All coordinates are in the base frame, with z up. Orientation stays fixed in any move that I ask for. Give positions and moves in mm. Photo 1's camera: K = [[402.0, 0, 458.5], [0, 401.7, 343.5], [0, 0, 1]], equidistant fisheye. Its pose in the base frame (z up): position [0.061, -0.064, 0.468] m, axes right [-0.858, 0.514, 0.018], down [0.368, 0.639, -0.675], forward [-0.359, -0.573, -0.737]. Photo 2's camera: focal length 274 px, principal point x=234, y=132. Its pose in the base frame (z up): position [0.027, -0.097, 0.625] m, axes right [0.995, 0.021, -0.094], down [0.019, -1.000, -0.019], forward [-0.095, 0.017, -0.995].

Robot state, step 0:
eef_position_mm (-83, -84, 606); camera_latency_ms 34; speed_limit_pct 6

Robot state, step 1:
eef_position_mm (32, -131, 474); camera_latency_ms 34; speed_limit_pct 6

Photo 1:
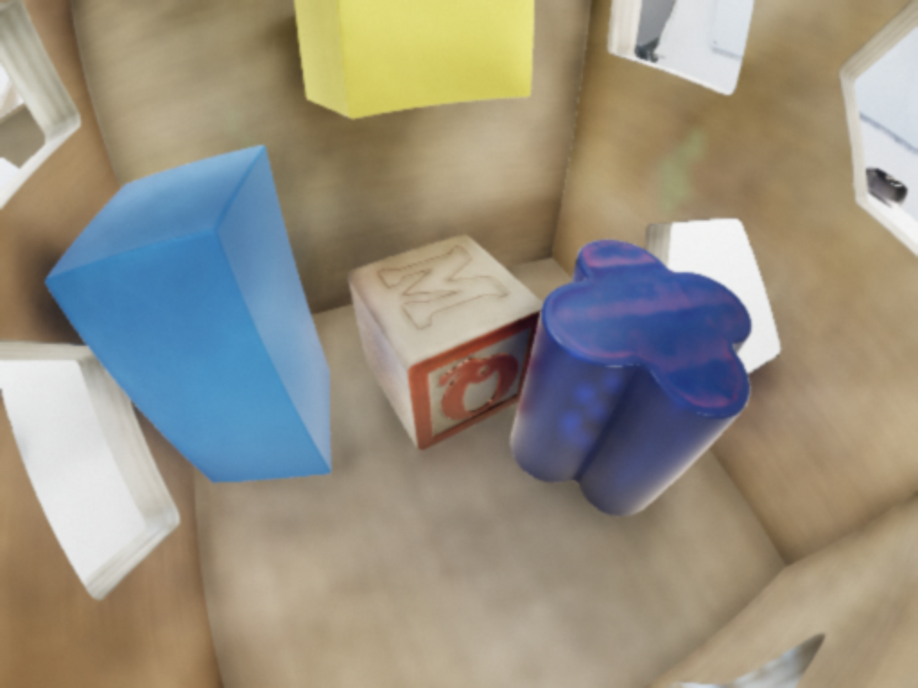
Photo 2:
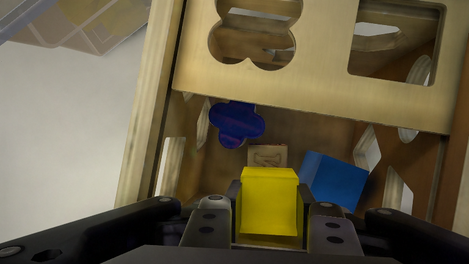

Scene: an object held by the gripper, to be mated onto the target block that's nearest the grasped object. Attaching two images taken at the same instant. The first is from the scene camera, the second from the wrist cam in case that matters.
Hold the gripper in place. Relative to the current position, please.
(0, 0, 0)

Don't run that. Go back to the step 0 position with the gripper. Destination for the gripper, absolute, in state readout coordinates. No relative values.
(-83, -84, 606)

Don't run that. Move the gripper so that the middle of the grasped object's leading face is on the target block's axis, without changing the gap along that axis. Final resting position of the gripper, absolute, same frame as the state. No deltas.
(32, -118, 474)
